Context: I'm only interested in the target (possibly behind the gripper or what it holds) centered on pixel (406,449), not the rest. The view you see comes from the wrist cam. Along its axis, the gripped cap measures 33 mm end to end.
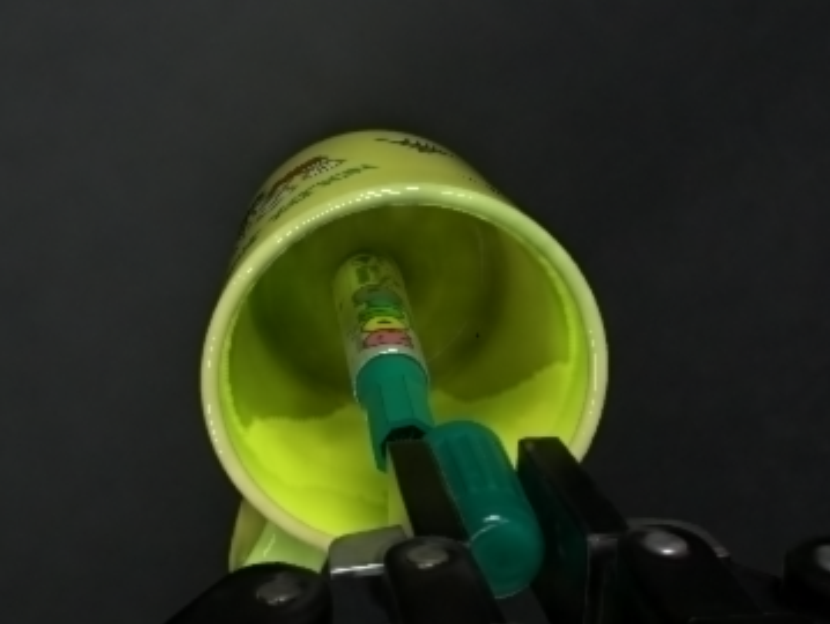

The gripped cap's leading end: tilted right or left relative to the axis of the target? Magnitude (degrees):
left, 2 degrees
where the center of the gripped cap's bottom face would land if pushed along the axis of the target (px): (452, 447)
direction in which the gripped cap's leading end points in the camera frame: [-0.04, -0.27, 0.96]
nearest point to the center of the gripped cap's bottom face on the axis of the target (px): (411, 467)

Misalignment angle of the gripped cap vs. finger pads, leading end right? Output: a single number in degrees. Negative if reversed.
+1
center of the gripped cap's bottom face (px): (458, 465)
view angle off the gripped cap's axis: 27 degrees
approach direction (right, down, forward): [-0.01, -0.30, 0.95]
